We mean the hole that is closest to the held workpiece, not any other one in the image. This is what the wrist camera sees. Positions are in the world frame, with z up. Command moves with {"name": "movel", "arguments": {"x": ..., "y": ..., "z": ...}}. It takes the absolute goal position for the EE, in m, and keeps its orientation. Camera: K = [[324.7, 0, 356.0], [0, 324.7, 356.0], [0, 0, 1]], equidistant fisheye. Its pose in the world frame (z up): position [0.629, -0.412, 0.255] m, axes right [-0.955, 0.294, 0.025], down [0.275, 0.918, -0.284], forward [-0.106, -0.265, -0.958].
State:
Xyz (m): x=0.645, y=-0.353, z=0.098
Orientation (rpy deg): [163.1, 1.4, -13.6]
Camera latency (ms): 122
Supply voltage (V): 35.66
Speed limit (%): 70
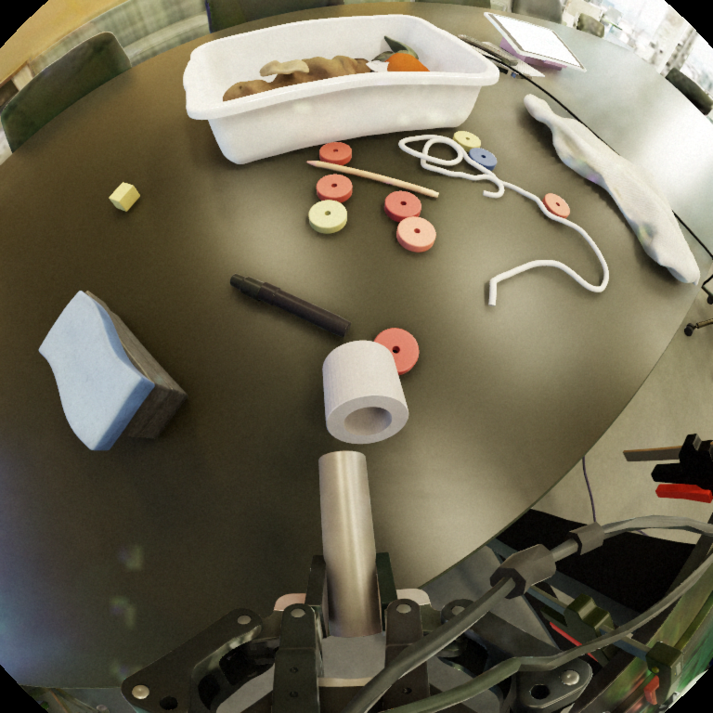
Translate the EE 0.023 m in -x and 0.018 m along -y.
{"name": "movel", "arguments": {"x": 0.622, "y": -0.371, "z": 0.098}}

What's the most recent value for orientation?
[163.1, 1.4, -13.6]

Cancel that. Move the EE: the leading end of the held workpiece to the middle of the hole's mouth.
{"name": "movel", "arguments": {"x": 0.626, "y": -0.368, "z": 0.089}}
